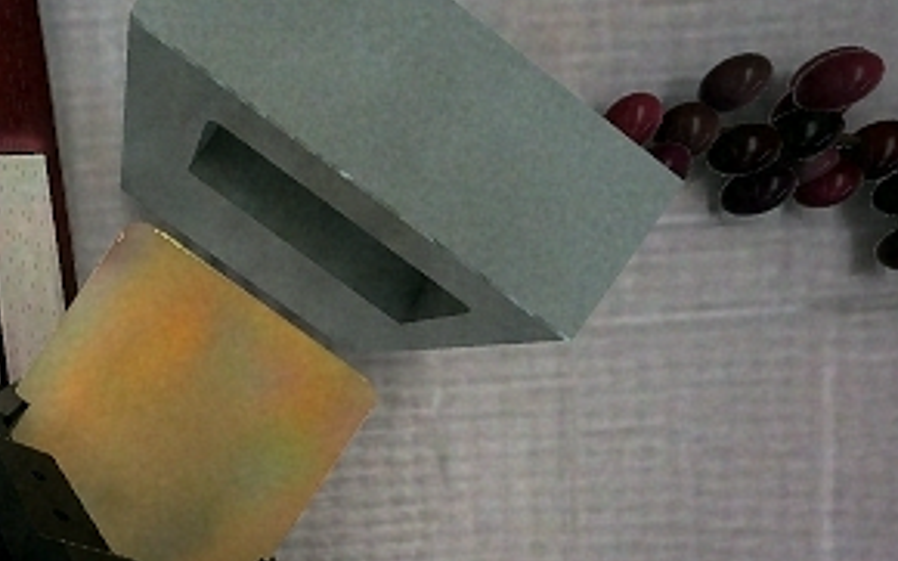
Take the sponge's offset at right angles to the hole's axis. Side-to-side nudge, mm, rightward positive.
4.0 mm

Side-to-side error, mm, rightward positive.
-4.0 mm

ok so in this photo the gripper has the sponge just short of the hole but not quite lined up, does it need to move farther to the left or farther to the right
farther to the right

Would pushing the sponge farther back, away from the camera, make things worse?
No

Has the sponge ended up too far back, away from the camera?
No

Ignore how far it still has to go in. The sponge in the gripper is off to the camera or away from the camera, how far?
To the camera, 5.0 mm.
